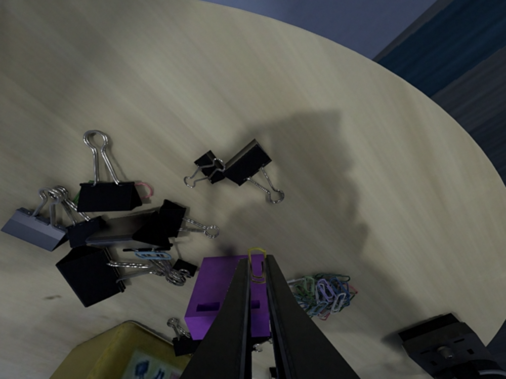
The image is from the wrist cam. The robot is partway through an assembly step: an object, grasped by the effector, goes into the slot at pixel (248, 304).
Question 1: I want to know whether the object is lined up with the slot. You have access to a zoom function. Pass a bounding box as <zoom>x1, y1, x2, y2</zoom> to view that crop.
<zoom>200, 220, 320, 340</zoom>
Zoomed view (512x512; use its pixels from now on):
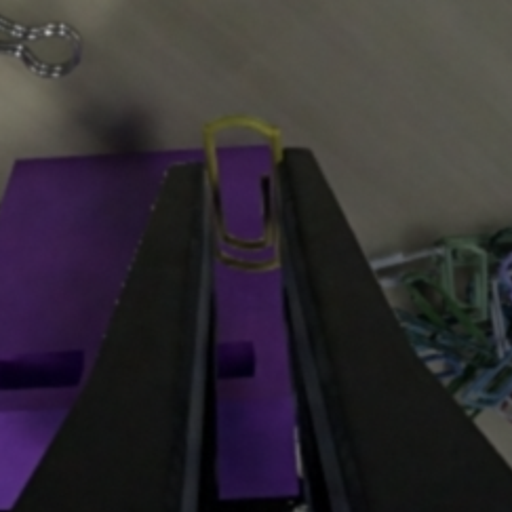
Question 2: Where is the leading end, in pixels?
(248, 267)
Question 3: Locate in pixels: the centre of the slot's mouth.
(206, 361)
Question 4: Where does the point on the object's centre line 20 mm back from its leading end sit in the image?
(242, 204)
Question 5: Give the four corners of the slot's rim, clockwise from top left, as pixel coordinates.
(157, 345), (255, 340), (257, 376), (155, 382)
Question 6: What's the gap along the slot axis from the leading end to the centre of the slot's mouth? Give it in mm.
12.4 mm
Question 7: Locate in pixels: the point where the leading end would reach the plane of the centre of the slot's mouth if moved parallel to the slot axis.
(252, 318)
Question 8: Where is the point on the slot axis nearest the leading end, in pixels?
(199, 310)
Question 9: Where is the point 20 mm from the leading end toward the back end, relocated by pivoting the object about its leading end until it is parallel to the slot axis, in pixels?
(240, 175)
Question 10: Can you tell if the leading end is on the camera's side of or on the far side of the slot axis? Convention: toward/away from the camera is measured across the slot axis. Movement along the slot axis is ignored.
far side
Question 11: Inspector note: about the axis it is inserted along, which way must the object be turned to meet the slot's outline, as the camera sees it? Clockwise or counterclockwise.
counterclockwise
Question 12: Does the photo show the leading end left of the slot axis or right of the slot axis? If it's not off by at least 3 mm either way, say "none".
right
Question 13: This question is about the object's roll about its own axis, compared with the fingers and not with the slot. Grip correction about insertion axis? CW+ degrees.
-10°
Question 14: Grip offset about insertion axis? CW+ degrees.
+10°
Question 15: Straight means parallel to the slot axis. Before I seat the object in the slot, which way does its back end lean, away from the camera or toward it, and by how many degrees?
Toward the camera, by 13 degrees.
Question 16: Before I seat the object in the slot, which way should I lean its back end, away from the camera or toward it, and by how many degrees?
Away from the camera, by 13 degrees.
